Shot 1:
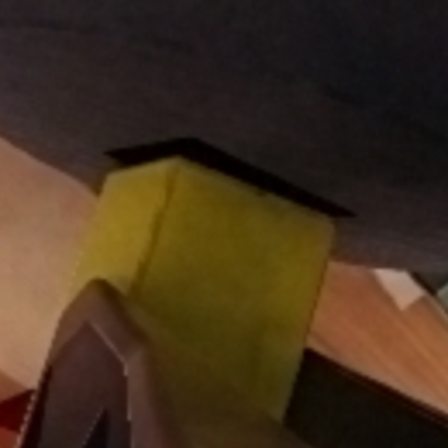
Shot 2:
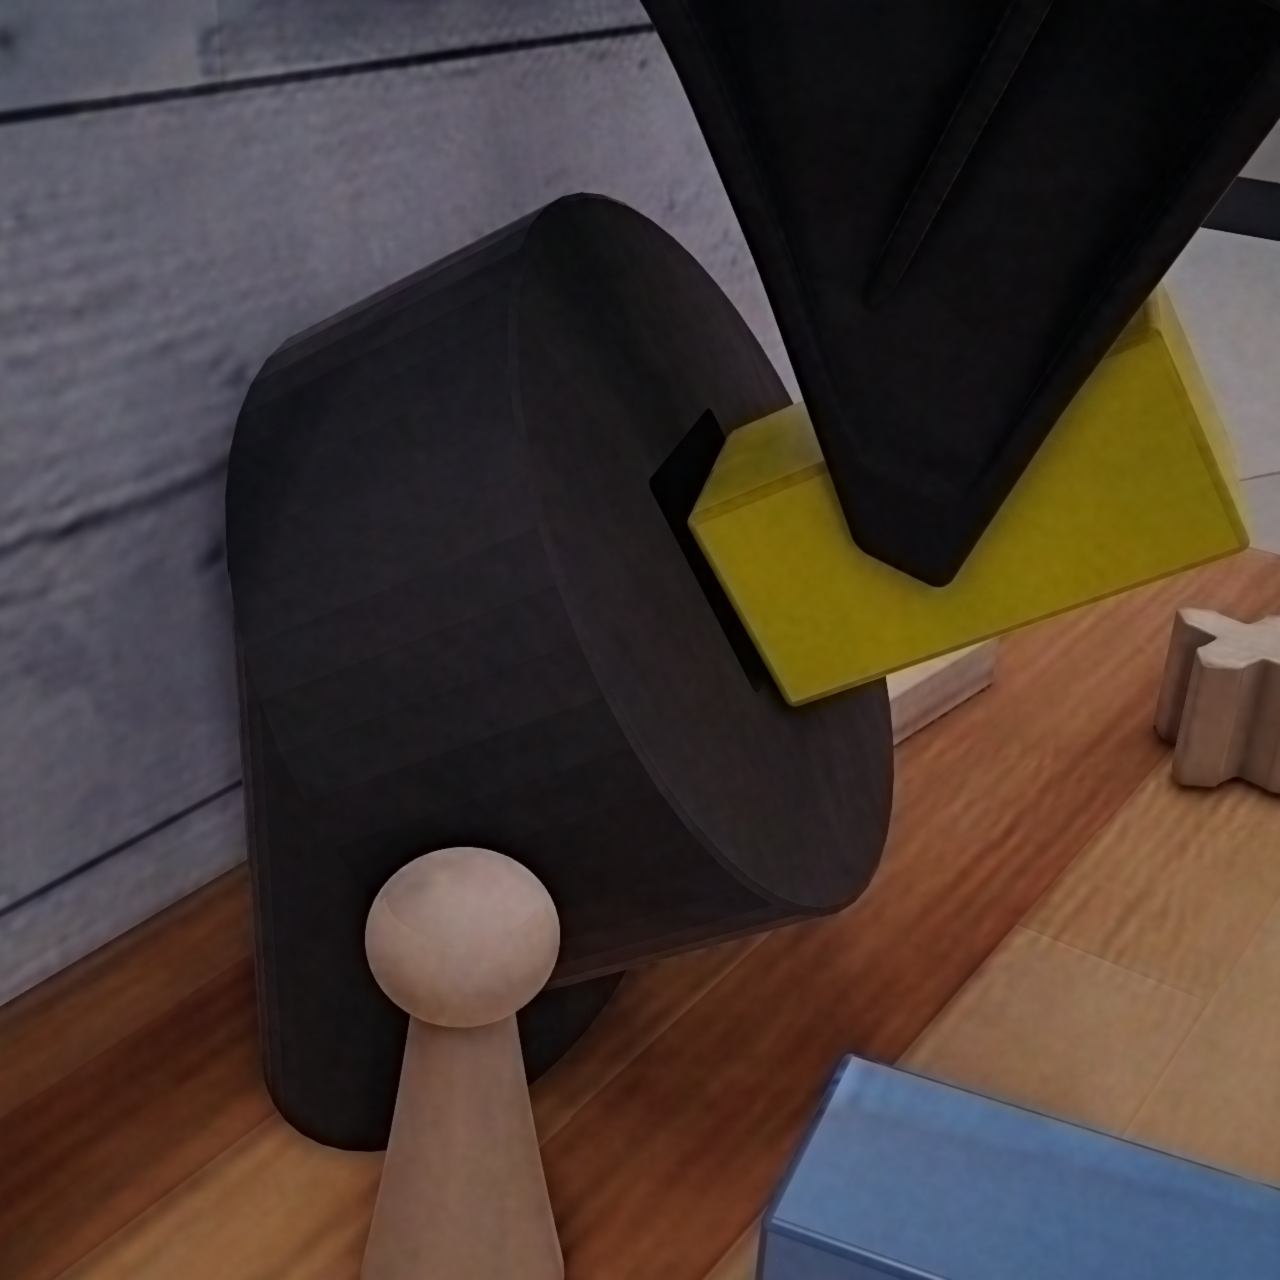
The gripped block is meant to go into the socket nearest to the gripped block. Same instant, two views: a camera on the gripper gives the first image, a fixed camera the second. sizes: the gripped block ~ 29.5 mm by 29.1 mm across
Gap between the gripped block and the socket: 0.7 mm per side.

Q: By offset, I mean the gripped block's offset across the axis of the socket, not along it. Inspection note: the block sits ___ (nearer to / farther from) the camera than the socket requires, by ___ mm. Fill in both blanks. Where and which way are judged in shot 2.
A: Farther from, 3.4 mm

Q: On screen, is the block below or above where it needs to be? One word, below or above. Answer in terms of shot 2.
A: below

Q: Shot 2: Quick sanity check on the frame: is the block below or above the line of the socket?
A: Below

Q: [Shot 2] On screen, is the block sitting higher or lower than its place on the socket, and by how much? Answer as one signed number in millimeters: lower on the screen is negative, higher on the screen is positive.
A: -3.9 mm

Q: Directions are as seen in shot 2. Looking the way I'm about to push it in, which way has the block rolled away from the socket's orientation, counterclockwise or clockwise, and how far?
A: Counterclockwise, 5°.

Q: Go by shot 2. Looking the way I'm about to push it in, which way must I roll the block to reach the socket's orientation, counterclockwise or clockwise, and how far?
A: Clockwise, 5°.
